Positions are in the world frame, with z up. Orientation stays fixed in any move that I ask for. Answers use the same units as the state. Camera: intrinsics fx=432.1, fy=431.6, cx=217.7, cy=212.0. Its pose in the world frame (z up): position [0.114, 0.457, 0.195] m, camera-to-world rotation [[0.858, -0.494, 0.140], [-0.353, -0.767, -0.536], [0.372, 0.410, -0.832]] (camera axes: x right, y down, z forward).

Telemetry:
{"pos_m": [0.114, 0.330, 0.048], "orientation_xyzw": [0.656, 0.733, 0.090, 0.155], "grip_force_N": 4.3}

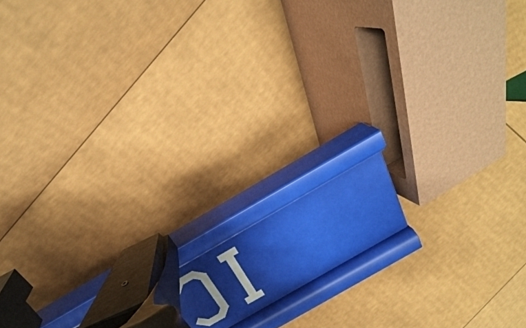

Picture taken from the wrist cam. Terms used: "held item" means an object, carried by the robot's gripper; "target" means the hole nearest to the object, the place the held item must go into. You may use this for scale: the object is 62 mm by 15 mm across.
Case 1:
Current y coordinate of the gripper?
0.330 m

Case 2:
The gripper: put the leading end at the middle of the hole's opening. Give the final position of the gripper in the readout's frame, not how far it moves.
[0.118, 0.364, 0.043]

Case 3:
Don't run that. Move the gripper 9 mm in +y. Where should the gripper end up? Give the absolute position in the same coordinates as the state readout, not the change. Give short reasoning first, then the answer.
Now at [0.114, 0.330, 0.048]
Move by [0.000, 0.009, 0.000]
x: 0.114 + 0.000 = 0.114
y: 0.330 + 0.009 = 0.339
z: 0.048 + 0.000 = 0.048
Answer: [0.114, 0.339, 0.048]
